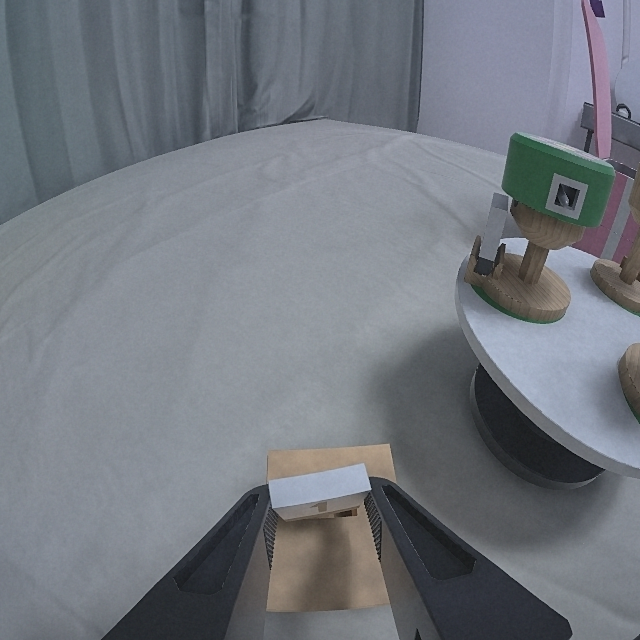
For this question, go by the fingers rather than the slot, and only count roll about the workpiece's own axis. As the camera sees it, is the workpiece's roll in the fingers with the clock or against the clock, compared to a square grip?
against the clock

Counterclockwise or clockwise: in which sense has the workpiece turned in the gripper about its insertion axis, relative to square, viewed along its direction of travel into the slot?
Counterclockwise

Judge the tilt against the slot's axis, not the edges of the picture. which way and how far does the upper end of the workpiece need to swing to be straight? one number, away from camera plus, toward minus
+9°

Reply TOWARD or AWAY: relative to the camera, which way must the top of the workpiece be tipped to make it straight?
AWAY

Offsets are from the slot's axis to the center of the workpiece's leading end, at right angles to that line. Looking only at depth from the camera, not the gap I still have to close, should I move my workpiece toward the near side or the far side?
Toward the far side.

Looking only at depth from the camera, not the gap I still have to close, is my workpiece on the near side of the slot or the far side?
It's on the near side.

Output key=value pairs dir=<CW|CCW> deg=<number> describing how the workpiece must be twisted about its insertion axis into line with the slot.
dir=CW deg=8

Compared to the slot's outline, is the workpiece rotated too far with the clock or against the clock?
against

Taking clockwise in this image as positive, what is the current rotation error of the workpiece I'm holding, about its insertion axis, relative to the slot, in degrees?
-8°
